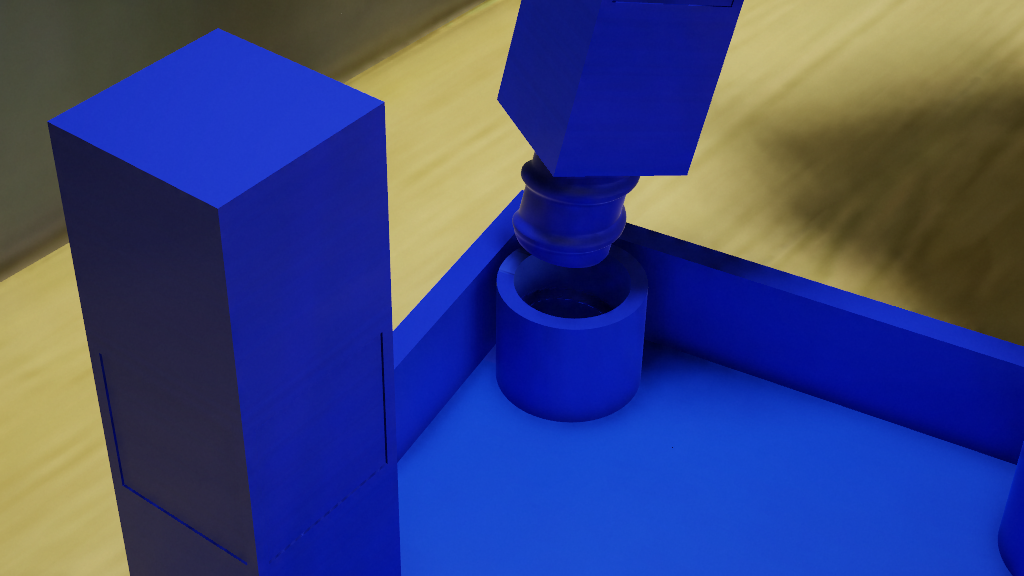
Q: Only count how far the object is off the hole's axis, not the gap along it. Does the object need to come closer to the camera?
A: Yes.
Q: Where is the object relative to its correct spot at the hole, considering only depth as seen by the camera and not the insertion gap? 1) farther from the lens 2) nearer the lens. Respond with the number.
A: 1
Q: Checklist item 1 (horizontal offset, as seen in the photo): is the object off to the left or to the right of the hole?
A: Left
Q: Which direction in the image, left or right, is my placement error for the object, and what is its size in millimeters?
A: Left, 2.9 mm
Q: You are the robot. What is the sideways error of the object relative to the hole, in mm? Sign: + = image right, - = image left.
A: -2.9 mm
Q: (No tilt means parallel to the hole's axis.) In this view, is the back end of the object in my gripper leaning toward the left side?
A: No
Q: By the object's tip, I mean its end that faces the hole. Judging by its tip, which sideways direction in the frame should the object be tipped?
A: Right
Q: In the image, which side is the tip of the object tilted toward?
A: Left
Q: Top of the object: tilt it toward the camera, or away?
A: Toward
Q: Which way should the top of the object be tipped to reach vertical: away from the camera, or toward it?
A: toward
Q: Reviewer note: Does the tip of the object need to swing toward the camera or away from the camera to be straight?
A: The tip needs to swing 6° away from the camera.
